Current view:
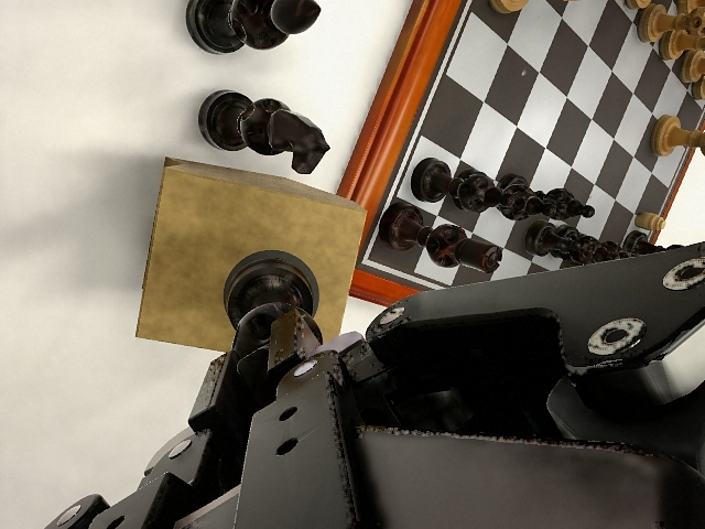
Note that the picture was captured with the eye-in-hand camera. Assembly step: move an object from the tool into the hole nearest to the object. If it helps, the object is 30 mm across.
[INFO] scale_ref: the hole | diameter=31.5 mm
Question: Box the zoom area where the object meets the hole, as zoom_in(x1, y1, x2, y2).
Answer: zoom_in(190, 190, 370, 370)
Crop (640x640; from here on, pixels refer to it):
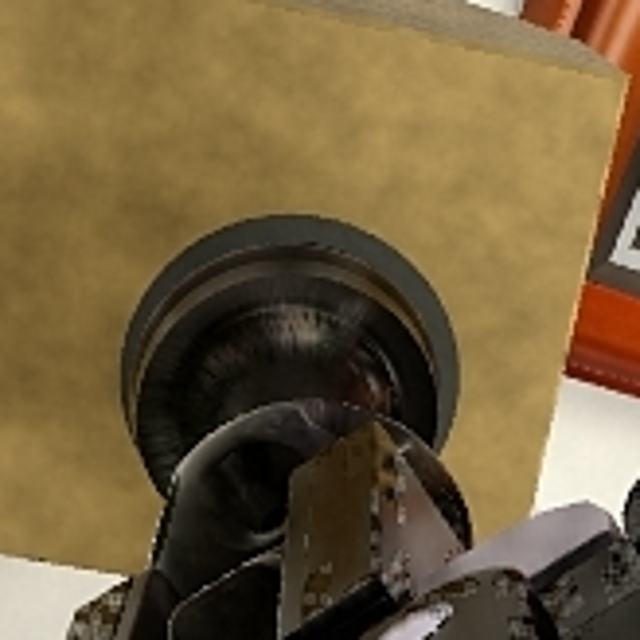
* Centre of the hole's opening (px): [291, 380]
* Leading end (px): [285, 387]
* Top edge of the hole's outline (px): [287, 241]
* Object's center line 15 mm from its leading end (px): [290, 440]
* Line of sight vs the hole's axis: 14°
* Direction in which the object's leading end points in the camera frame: [-0.16, -0.27, 0.95]
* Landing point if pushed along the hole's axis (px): [289, 326]
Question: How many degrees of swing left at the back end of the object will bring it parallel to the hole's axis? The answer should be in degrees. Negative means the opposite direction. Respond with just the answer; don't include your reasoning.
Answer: 2
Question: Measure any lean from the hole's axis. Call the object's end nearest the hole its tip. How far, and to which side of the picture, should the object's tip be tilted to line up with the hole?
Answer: 2° to the right
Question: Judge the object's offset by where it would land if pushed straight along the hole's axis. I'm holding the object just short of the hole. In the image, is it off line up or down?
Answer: up
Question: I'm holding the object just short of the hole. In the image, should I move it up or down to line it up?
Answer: down
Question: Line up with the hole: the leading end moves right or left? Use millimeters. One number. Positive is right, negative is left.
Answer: 0
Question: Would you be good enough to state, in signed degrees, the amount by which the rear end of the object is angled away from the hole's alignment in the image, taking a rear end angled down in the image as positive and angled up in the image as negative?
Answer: +5°
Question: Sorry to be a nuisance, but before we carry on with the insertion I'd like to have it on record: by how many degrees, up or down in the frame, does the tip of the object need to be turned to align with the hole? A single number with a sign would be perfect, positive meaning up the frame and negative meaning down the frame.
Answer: -5°
